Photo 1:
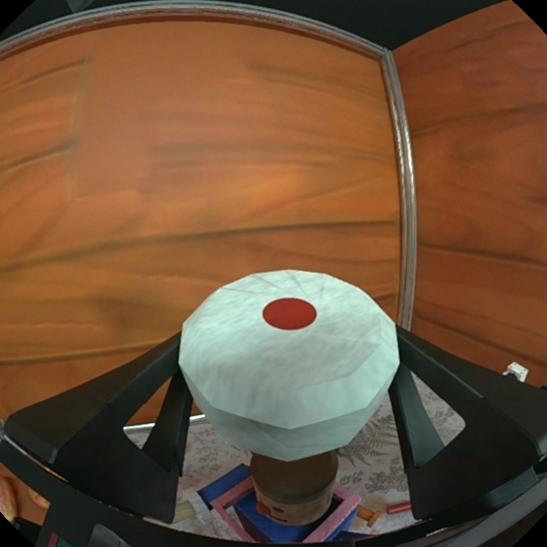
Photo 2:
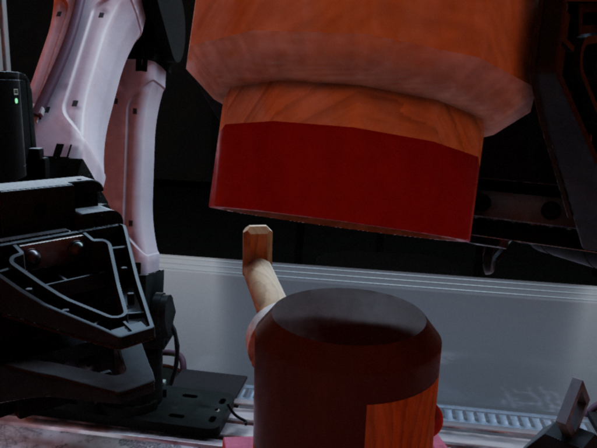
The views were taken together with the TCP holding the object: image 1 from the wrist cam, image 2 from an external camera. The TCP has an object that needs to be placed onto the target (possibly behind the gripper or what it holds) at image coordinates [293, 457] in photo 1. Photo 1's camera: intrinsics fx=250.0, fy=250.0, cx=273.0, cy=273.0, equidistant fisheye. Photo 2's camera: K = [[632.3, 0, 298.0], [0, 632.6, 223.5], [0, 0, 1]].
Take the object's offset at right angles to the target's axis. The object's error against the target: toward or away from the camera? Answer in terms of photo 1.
Away

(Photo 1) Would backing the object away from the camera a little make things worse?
Yes

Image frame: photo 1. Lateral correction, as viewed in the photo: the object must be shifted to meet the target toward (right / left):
Right

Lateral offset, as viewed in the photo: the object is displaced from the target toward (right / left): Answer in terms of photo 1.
Left

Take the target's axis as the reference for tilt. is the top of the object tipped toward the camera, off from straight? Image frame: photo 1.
yes

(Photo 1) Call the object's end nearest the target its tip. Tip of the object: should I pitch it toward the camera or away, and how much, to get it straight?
Toward, 15°

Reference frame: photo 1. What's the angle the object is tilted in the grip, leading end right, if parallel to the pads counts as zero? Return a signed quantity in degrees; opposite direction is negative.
-1

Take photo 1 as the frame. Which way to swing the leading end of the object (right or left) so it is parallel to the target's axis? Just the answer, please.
right

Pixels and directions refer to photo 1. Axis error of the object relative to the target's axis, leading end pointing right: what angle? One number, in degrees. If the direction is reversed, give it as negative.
-2
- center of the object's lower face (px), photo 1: (287, 409)
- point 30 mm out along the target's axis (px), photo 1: (292, 419)
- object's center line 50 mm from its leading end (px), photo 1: (289, 335)
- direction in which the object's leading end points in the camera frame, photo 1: [0.03, 0.89, 0.46]
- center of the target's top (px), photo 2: (348, 313)
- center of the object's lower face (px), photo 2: (337, 224)
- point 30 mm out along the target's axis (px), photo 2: (354, 193)
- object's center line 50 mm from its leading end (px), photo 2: (368, 0)
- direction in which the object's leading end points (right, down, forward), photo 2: [-0.13, 0.99, -0.02]
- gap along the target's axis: 25.1 mm
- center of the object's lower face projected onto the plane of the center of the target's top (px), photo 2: (333, 331)
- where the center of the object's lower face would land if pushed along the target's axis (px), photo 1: (289, 440)

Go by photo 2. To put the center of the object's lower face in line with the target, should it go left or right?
right
